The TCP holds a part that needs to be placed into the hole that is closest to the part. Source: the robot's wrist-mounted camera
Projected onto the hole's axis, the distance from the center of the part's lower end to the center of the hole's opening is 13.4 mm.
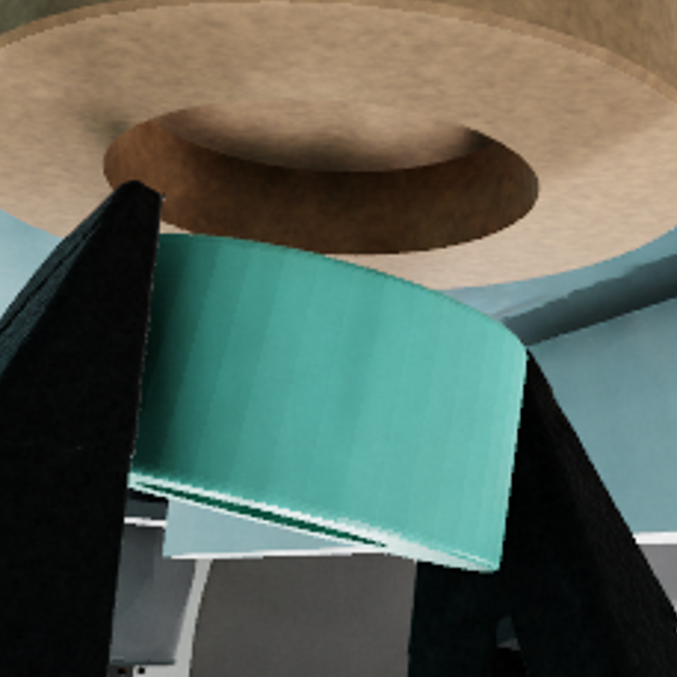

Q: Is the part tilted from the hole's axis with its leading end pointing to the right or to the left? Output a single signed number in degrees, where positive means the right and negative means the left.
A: 9.5
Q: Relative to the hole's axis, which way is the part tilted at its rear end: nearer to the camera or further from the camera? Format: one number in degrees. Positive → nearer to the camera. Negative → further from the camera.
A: -1.3
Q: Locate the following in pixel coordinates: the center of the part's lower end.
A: [309, 309]
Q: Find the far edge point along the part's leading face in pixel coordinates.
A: [308, 350]
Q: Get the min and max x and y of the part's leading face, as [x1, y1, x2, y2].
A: [99, 230, 527, 372]
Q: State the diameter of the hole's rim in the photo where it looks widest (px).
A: 437
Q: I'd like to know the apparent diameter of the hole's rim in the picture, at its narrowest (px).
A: 155
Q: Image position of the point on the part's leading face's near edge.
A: [312, 250]
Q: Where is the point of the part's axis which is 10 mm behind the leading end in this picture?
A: [285, 413]
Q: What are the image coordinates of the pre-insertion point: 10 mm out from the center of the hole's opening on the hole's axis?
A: [314, 283]
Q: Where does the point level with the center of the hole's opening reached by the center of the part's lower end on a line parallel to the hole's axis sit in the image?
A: [318, 182]
